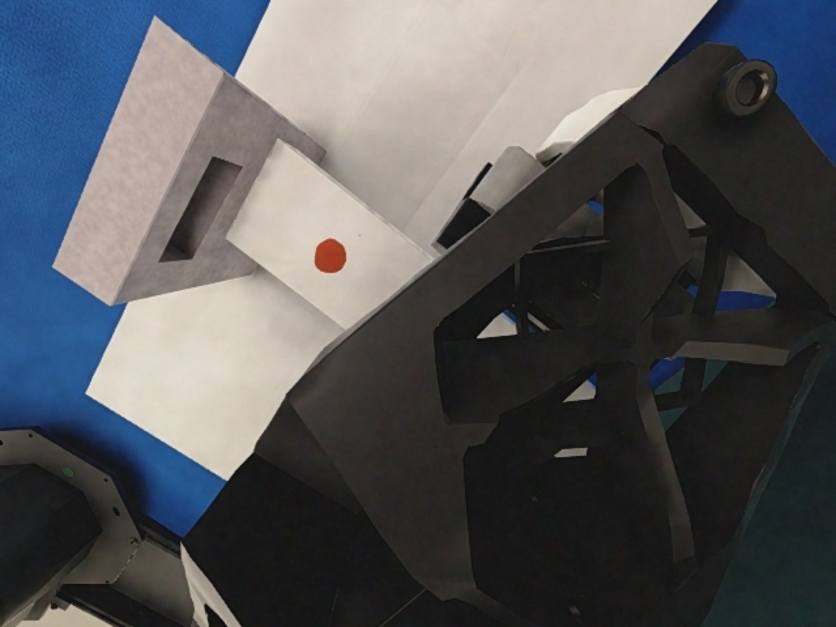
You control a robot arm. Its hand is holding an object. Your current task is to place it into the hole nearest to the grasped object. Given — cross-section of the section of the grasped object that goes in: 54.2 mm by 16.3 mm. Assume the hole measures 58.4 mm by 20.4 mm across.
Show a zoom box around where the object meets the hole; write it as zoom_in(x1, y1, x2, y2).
zoom_in(90, 40, 430, 380)
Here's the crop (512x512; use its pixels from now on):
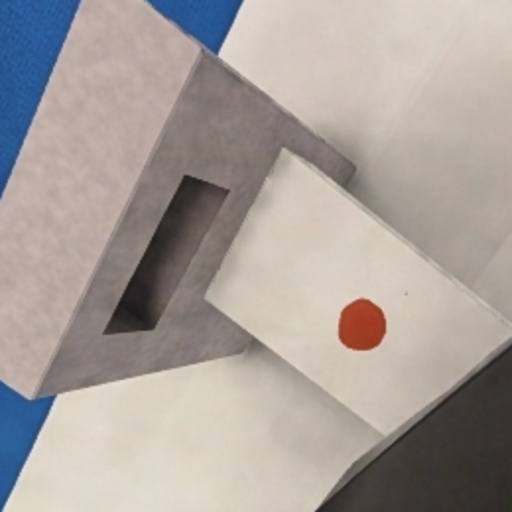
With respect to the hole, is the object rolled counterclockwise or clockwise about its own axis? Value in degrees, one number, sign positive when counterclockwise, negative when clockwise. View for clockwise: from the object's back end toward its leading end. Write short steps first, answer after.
Across its leading end, its midline runs from [220, 297] to [297, 155]
Matched to the hole, that would run from [219, 297] to [298, 155]
So it's rolled about 1° counterclockwise
=> 1
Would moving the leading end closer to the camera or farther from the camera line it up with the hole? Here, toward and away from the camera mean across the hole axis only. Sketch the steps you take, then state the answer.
Leading end at [257, 230], hole at [167, 261]
Gap along the axis ≈ 15.2 mm
Pushed straight in, it lands at [217, 198]
Its miss has a component of 3.8 px closer to the camera
Scale that way ≈ 2.07 px/mm
Offset = 3.8 / 2.07 = 1.8 mm
=> Farther
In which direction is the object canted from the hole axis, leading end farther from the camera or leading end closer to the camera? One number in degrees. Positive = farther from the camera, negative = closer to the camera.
4
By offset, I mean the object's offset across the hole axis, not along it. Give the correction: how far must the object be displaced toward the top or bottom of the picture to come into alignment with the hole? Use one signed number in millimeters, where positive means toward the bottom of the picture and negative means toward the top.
+25.8 mm
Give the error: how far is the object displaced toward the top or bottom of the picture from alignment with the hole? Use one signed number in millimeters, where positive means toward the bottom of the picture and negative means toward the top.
-25.8 mm
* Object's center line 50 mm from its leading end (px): [379, 325]
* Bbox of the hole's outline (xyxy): [101, 173, 230, 335]
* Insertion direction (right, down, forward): [-0.78, -0.61, -0.12]
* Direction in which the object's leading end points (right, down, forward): [-0.79, -0.61, -0.06]
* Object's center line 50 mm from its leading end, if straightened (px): [381, 327]
